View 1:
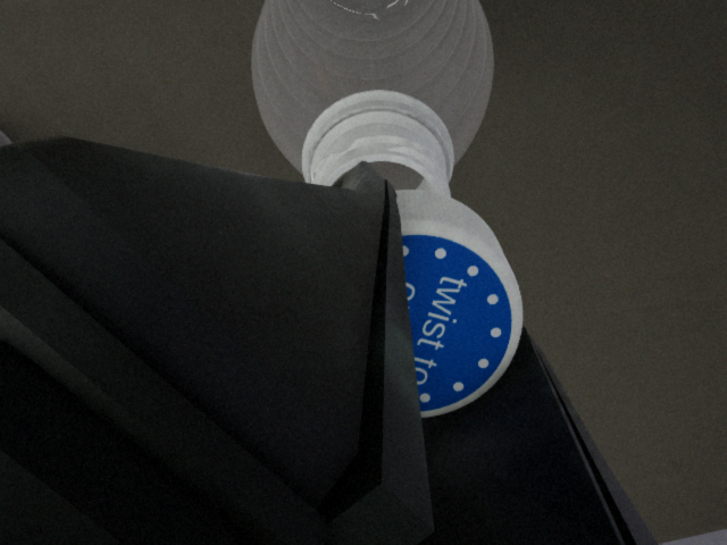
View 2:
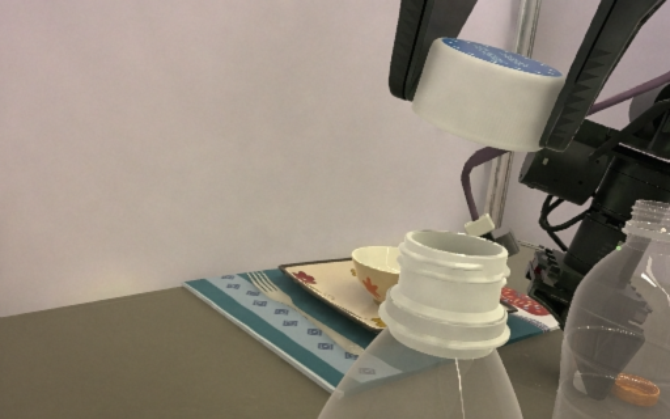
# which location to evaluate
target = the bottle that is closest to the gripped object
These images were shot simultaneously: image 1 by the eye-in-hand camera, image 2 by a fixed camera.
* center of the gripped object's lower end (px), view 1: (408, 284)
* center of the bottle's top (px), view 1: (380, 213)
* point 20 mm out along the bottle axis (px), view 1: (385, 275)
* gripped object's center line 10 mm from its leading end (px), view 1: (412, 310)
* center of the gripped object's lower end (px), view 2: (476, 124)
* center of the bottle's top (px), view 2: (456, 241)
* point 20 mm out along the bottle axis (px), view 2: (469, 160)
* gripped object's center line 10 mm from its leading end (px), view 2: (491, 81)
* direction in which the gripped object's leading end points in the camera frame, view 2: [-0.23, 0.87, 0.43]
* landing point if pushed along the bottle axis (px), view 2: (456, 247)
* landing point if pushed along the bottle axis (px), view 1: (396, 192)
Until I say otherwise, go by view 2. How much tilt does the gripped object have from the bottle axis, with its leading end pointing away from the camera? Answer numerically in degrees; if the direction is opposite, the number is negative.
11.9
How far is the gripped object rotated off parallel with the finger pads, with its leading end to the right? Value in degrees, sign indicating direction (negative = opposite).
0.0
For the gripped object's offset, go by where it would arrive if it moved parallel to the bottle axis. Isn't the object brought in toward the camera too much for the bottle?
Yes
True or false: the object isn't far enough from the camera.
True
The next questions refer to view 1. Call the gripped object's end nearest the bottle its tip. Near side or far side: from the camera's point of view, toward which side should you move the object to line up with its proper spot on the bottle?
Far side
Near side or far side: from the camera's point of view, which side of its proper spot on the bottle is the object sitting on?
Near side
